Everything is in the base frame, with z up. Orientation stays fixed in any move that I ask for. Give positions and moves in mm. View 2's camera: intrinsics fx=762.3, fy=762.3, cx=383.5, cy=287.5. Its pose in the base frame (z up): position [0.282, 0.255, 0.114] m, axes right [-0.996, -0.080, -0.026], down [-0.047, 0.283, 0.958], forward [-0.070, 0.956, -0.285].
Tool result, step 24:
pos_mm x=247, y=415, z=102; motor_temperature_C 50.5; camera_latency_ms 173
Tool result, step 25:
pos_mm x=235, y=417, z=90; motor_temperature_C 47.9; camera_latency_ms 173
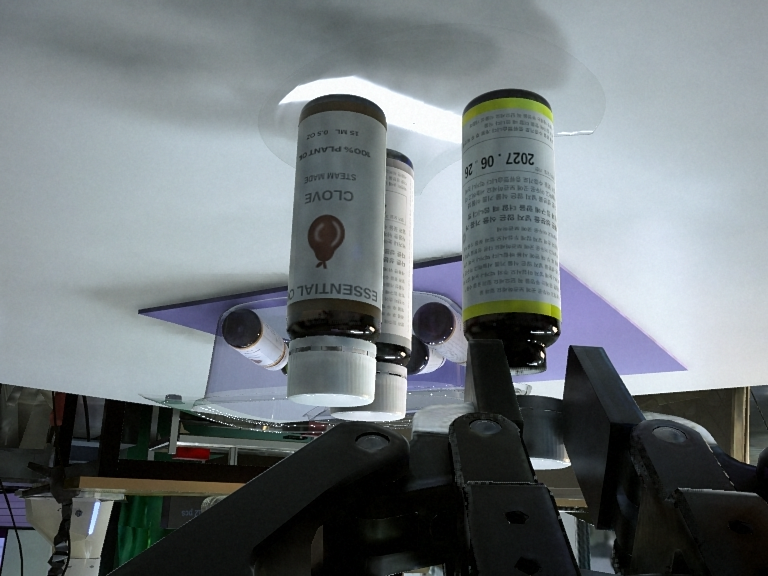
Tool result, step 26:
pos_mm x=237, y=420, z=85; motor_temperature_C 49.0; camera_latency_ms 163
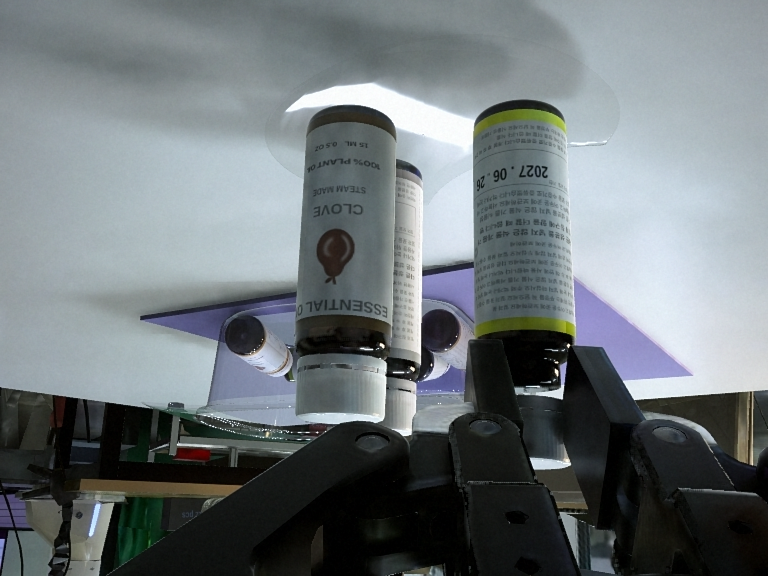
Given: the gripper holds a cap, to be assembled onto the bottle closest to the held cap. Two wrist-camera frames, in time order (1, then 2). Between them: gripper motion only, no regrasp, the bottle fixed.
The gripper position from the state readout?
x=237, y=420, z=85

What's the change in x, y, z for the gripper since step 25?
x=2, y=3, z=-5

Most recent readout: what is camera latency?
163 ms
